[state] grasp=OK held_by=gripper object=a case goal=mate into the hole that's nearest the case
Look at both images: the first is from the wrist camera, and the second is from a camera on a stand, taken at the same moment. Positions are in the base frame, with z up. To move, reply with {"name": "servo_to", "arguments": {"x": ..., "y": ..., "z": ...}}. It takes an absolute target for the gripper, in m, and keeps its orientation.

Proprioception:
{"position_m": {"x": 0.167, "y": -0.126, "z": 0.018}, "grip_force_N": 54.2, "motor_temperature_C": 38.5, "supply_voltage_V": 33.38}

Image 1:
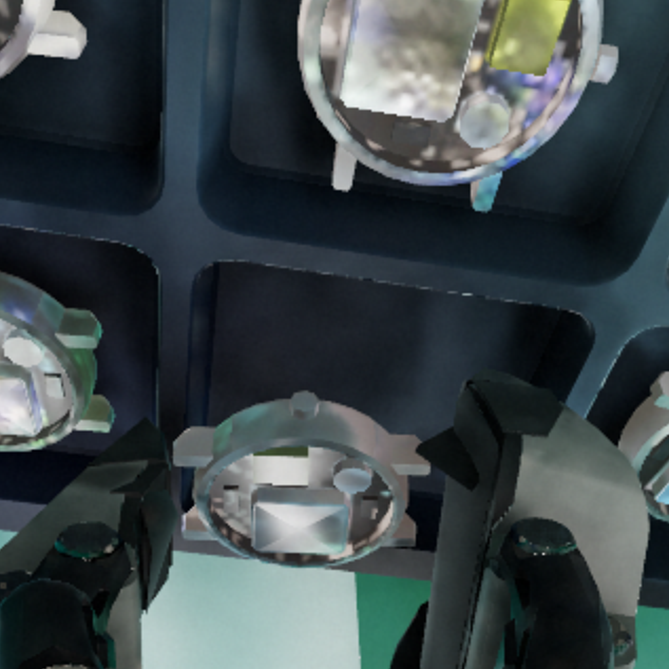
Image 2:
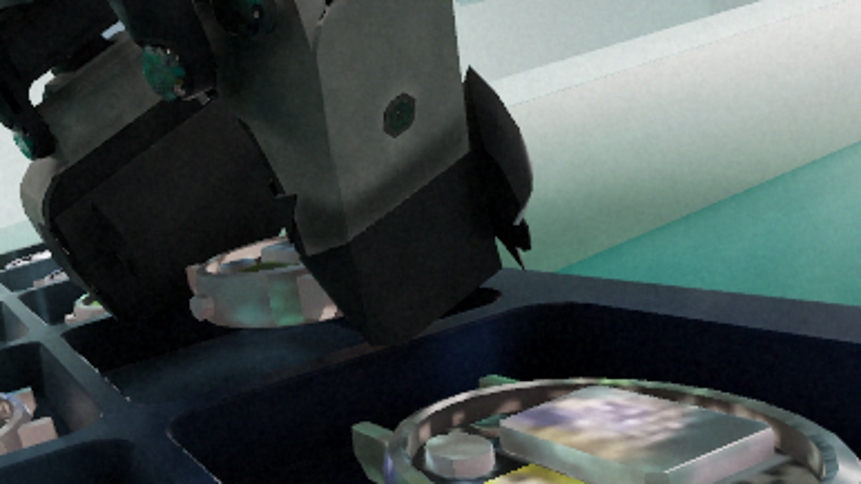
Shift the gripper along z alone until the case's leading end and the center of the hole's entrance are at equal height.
{"name": "servo_to", "arguments": {"x": 0.167, "y": -0.126, "z": 0.015}}
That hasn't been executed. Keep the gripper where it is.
{"name": "servo_to", "arguments": {"x": 0.167, "y": -0.126, "z": 0.018}}
